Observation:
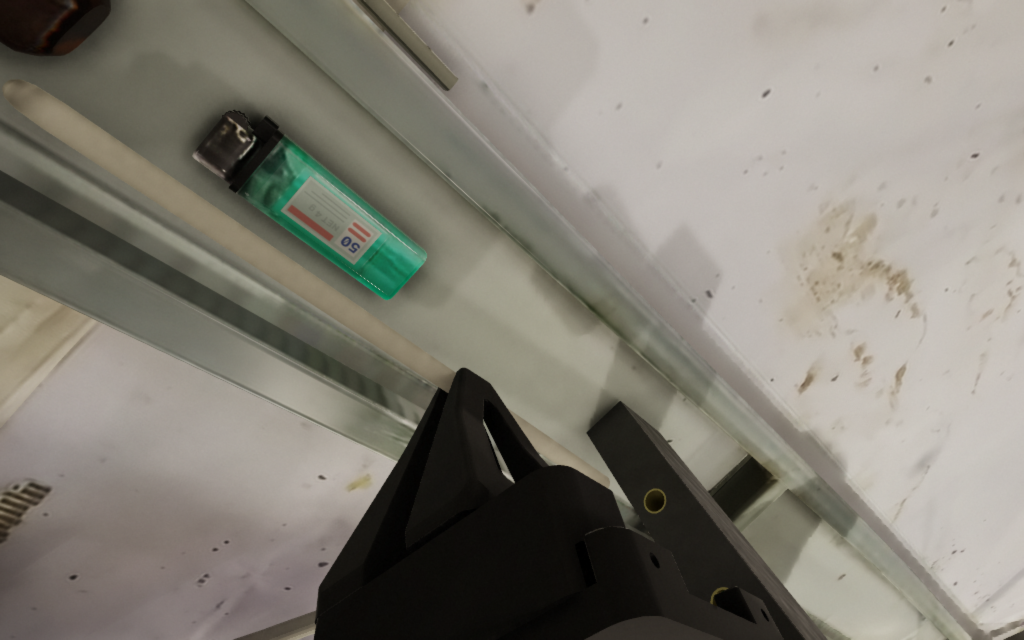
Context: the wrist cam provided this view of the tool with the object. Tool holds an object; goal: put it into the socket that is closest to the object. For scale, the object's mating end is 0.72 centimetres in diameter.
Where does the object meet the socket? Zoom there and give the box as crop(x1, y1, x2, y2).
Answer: crop(590, 440, 720, 570)
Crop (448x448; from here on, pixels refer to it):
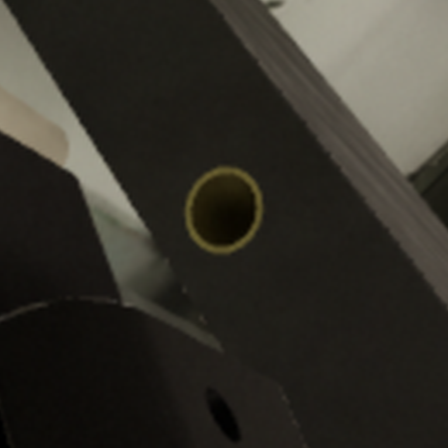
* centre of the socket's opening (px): (223, 209)
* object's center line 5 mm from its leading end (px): (23, 138)
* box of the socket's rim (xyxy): [191, 173, 256, 246]
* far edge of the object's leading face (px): (28, 141)
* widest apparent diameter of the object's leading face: 58 px
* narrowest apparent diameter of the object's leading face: 45 px
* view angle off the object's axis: 41.4°

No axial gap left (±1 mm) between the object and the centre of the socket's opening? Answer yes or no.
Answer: no
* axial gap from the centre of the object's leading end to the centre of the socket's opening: 31 mm
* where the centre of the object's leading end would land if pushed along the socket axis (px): (181, 238)

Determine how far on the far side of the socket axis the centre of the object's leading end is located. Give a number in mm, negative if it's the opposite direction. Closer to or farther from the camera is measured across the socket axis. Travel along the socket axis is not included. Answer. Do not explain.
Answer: 3

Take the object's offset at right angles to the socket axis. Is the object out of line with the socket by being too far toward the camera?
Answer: No
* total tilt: 1.9°
